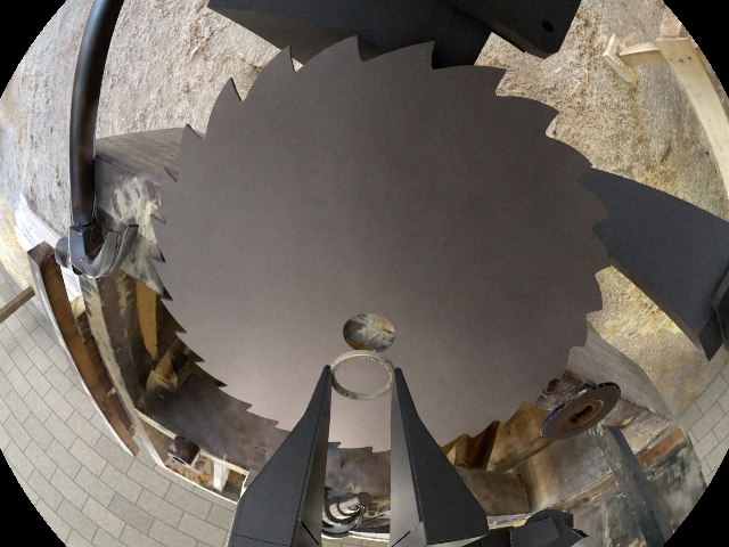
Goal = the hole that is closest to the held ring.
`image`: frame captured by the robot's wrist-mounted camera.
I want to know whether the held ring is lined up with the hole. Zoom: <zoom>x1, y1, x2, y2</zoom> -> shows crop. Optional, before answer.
<zoom>260, 230, 440, 410</zoom>
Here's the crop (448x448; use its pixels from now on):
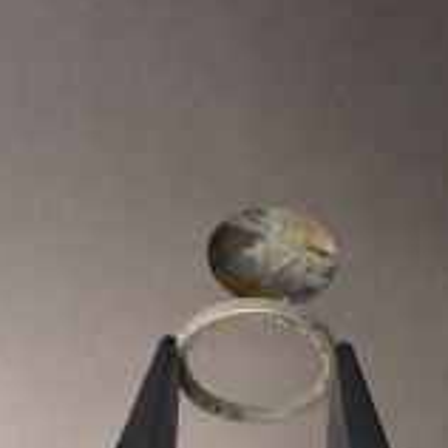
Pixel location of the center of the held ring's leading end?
(255, 359)
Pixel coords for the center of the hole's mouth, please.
(272, 259)
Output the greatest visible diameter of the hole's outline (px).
132
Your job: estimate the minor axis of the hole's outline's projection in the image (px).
99
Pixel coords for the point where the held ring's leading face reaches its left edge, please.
(173, 352)
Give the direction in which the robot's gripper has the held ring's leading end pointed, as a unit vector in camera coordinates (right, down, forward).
[0.00, -0.40, 0.92]
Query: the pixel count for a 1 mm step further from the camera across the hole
3.3
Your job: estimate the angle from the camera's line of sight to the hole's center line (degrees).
41
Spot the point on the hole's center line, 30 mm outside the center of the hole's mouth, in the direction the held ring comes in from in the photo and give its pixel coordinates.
(258, 356)
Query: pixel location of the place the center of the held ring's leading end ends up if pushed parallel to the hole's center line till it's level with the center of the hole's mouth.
(273, 238)
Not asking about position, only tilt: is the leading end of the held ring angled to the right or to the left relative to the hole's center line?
Left
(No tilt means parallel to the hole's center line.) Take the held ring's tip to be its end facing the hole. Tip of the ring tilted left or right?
Left
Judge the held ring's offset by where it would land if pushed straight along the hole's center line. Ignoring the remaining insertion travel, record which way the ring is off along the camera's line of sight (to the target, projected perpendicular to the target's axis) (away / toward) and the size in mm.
Toward, 6.3 mm
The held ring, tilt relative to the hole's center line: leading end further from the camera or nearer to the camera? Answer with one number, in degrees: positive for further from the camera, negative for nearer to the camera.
5
